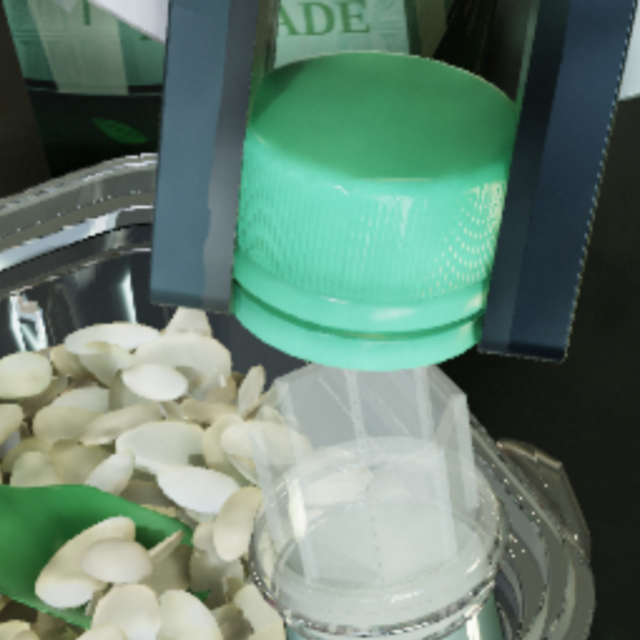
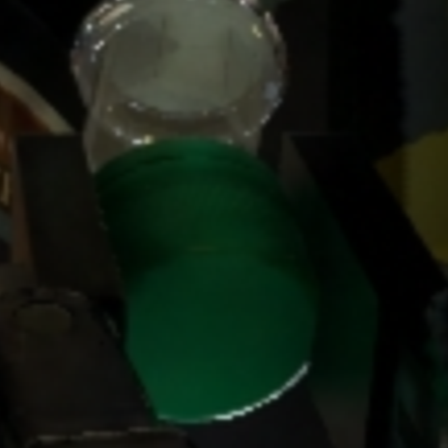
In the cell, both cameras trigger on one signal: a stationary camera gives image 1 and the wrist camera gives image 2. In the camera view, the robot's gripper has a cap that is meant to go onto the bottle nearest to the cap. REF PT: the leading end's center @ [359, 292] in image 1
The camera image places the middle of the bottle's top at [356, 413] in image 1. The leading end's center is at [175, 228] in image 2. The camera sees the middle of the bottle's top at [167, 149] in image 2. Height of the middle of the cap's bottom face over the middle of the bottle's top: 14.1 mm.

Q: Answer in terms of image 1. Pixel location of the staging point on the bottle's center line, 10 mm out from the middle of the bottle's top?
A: [342, 330]

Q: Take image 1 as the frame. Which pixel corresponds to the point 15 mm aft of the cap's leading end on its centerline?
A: [378, 145]

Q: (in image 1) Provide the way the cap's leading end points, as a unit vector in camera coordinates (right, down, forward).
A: [-0.02, 0.76, 0.65]

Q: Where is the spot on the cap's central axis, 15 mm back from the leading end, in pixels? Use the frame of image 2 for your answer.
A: [198, 317]

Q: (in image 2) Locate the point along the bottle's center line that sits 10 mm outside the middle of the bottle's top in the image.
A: [159, 203]

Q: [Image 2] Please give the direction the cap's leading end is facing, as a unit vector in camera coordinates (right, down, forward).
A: [-0.03, -0.56, 0.83]

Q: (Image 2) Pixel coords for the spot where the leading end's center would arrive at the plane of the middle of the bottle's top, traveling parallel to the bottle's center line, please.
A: [185, 150]

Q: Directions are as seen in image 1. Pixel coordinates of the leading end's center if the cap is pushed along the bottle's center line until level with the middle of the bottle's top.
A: [378, 411]

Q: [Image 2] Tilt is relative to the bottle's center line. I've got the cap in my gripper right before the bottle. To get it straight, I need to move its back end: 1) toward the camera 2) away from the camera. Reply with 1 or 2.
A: 2

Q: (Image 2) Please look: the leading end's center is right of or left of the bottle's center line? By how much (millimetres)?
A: right, 2.2 mm

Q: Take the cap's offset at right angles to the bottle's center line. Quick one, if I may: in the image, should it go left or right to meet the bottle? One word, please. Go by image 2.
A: left

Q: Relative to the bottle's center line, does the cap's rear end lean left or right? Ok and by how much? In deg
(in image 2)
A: right, 13°

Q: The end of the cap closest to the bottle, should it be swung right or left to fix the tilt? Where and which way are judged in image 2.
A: It should be swung right.

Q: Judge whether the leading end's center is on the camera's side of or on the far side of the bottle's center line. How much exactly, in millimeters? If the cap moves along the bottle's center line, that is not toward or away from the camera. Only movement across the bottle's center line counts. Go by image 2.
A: camera's side, 0.2 mm
